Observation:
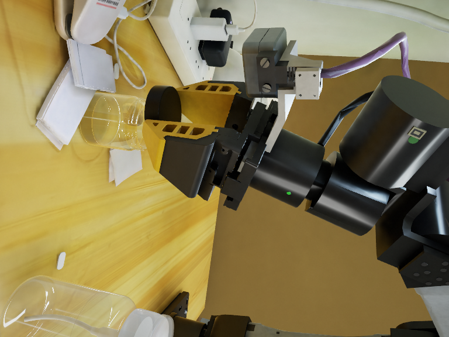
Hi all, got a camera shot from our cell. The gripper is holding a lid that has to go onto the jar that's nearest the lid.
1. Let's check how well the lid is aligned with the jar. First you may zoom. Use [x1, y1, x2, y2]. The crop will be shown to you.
[100, 40, 240, 180]
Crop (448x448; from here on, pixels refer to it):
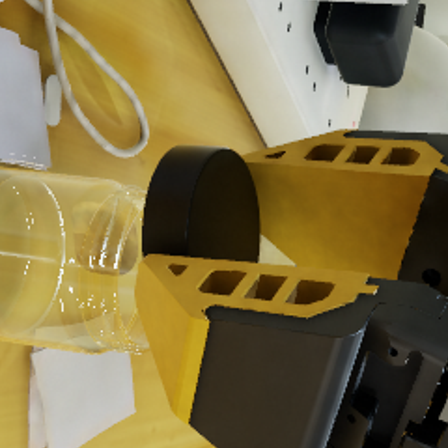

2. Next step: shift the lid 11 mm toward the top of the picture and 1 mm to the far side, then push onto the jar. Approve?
No. That move goes the wrong way. Tilt the lid's back end 2.6 deg toward the bottom of the picture and 2.3 deg to the far side, pivoting on its leading end. Move the lid 11 mm toward the bottom of the picture and 1 mm to the far side. Then slide it straight on.

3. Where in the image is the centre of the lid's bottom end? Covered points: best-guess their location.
[180, 236]

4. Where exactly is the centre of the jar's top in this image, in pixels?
[152, 274]

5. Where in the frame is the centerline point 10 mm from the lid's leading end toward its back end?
[214, 238]

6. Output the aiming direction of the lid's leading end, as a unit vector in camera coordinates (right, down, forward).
[-0.96, -0.11, 0.27]

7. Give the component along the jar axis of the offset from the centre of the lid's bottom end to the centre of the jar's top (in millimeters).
8

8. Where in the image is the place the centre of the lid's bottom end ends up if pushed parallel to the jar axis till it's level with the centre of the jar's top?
[155, 233]
